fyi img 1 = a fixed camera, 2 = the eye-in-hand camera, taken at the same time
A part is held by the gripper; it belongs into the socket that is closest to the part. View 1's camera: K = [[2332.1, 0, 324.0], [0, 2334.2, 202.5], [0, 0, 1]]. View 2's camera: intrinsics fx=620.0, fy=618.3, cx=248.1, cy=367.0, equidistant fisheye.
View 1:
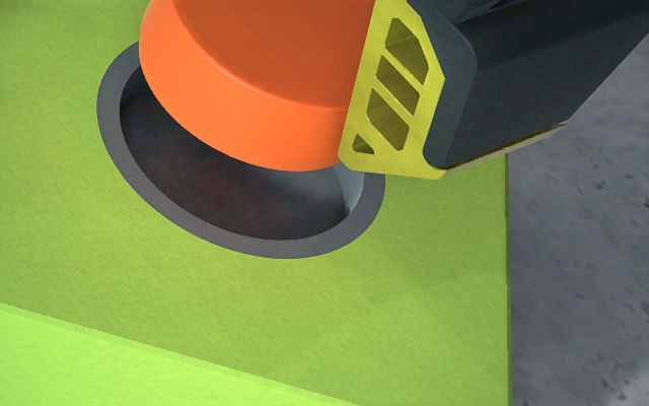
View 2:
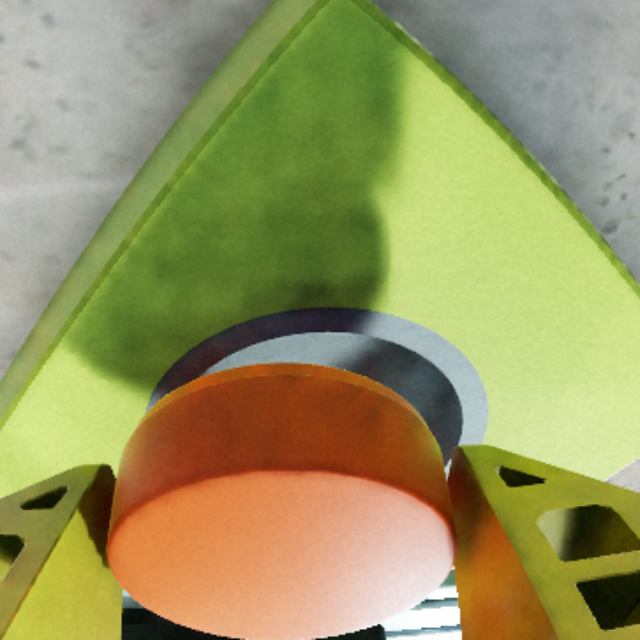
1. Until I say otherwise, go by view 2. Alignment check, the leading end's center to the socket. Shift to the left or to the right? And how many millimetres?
6.5 mm right
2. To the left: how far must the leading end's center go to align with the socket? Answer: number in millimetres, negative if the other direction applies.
-6.5
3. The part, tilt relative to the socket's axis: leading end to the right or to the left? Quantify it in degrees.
0 deg
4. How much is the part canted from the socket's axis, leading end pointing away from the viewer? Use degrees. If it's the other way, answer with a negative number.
1
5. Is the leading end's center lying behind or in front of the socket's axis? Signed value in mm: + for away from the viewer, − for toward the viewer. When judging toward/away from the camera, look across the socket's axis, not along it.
-4.4
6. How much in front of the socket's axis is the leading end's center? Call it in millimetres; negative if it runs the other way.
4.4
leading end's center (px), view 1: (257, 78)
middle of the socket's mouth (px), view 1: (243, 139)
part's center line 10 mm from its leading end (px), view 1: (274, 43)
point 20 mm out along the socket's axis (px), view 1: (278, 71)
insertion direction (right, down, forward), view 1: [-0.36, 0.64, 0.67]
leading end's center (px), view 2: (280, 477)
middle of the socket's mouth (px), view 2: (317, 445)
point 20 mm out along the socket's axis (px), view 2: (325, 543)
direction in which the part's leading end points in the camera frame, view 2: [0.02, -0.67, 0.74]
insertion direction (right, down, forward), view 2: [0.01, -0.68, 0.73]
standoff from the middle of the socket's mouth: 9.7 mm
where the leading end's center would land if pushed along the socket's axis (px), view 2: (279, 431)
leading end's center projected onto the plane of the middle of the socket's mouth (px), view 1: (240, 111)
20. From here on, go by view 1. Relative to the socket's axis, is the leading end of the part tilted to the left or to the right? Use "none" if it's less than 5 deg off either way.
none
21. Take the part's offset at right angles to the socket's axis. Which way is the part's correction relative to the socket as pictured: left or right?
Right
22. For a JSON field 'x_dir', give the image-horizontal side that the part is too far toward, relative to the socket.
left
